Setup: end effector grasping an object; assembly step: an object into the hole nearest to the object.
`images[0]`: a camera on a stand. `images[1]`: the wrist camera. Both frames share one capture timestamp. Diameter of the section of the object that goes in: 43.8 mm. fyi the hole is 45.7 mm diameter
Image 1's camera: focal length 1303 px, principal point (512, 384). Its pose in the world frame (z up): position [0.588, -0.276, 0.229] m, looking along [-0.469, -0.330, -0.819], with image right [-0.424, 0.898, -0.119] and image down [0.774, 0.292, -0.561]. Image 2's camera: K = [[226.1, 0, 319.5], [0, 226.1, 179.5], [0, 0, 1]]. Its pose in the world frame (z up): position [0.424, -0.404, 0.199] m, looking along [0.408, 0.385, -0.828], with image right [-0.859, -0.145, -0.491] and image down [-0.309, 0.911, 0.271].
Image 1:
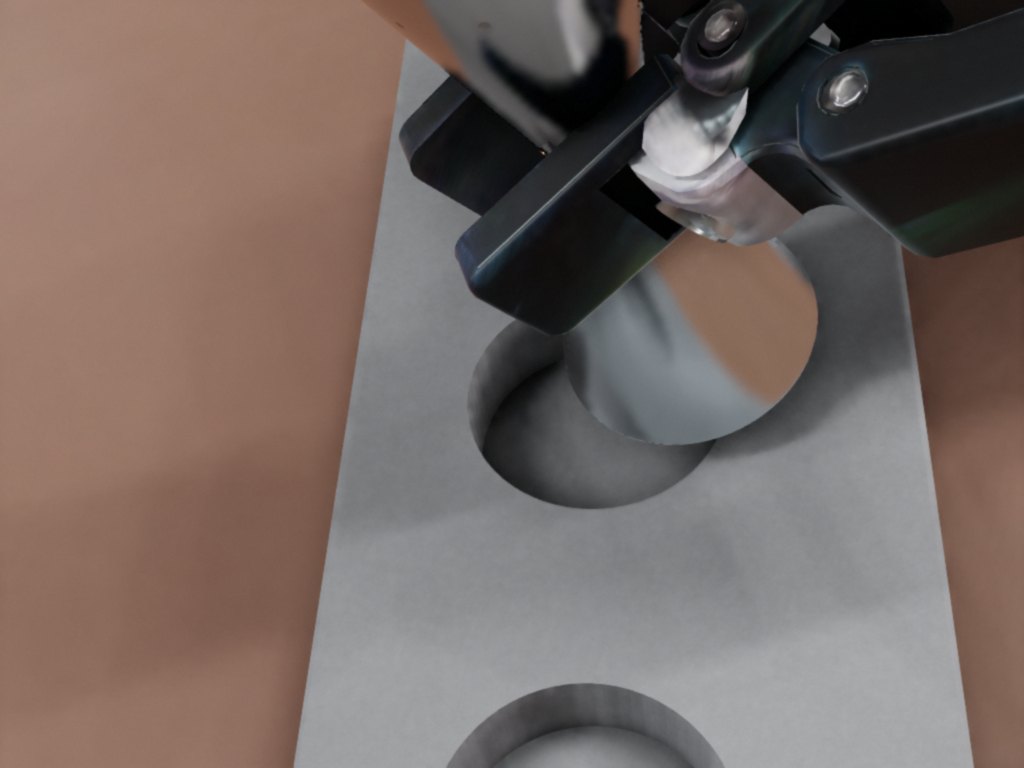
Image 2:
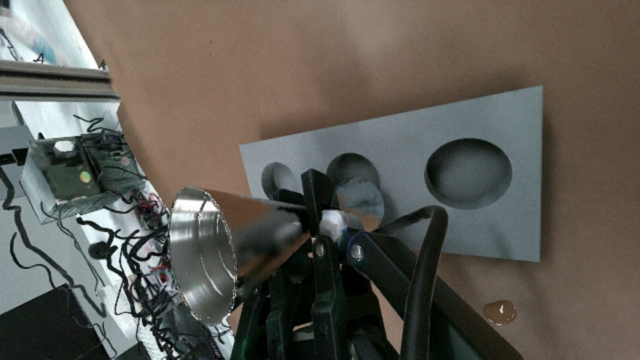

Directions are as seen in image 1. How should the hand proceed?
Tilt the object's tail end 13 deg right and 5 deg farther from the camera, pivoting on its leading end. Move the object 16.4 mm left and 4.8 mm closer to the camera. Then guide it straight in.
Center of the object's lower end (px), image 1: (687, 328)
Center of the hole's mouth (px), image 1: (595, 394)
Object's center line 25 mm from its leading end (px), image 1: (649, 248)
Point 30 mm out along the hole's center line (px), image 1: (583, 288)
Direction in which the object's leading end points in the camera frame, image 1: [0.34, 0.46, 0.82]
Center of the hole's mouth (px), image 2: (351, 181)
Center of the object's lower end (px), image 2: (356, 205)
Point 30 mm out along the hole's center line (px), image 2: (334, 193)
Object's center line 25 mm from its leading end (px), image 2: (338, 210)
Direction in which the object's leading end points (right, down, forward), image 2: [0.60, -0.05, 0.80]
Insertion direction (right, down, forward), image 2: [0.49, -0.27, 0.83]
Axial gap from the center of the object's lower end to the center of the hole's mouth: 11.0 mm
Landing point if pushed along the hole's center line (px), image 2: (361, 200)
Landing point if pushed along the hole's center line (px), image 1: (687, 365)
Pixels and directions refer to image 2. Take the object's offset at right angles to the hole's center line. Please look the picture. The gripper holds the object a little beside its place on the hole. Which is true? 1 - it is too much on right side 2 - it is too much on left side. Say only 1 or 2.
1
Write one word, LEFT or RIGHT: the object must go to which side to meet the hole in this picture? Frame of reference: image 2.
LEFT
